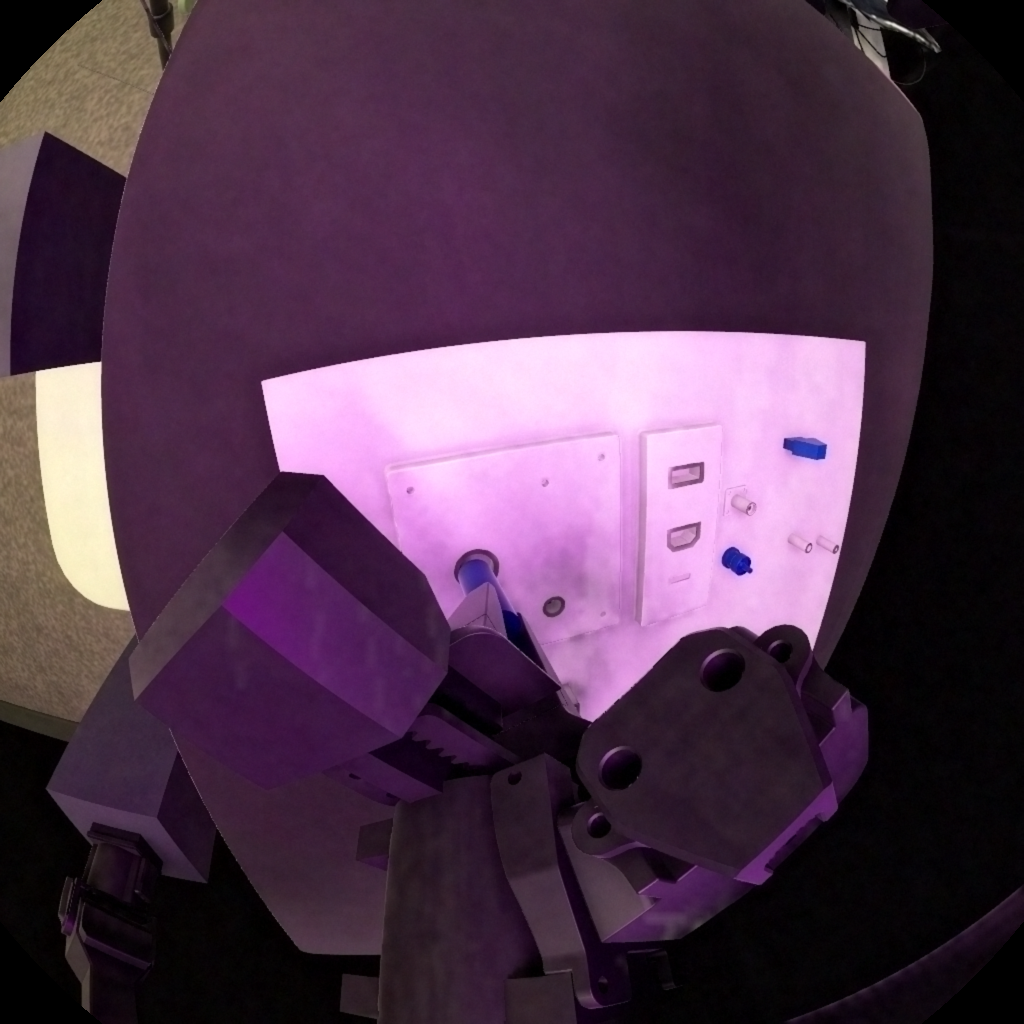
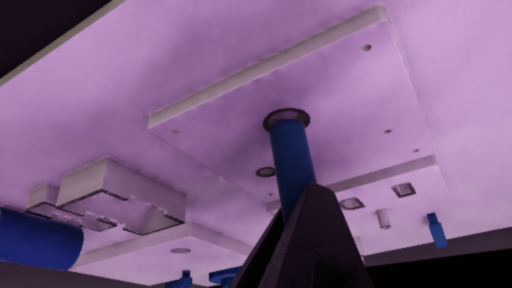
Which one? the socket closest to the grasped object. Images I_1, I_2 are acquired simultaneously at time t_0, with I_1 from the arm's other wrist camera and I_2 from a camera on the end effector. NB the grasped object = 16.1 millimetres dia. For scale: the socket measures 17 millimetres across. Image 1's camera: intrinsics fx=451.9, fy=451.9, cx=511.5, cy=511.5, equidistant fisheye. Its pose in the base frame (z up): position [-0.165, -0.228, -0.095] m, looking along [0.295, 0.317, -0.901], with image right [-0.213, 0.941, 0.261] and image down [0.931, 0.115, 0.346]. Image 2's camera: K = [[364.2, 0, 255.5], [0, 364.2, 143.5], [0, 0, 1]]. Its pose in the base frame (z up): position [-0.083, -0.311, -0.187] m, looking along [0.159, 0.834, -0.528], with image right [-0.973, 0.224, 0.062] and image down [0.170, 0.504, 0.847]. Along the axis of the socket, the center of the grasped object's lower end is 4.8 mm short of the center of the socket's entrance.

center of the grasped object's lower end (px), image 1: [474, 574]
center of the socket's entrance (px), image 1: [476, 570]
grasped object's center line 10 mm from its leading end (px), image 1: [479, 583]
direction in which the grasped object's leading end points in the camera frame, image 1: [-0.27, -0.29, 0.92]
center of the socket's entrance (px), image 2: [286, 122]
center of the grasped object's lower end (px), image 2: [286, 128]
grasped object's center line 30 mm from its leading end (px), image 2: [298, 189]
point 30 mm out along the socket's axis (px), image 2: [293, 181]
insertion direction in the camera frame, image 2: [-0.06, -0.85, 0.53]
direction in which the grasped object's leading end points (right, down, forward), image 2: [-0.11, -0.83, 0.54]
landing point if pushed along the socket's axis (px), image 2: [285, 120]
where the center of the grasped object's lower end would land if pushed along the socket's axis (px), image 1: [473, 569]
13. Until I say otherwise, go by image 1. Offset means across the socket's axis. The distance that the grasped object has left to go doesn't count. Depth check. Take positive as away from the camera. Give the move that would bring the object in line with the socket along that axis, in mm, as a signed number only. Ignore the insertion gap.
+1
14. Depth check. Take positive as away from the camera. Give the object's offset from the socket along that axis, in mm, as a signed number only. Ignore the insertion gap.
-1
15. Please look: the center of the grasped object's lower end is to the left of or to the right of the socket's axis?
left
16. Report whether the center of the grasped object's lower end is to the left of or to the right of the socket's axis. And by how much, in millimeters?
left, 2 mm
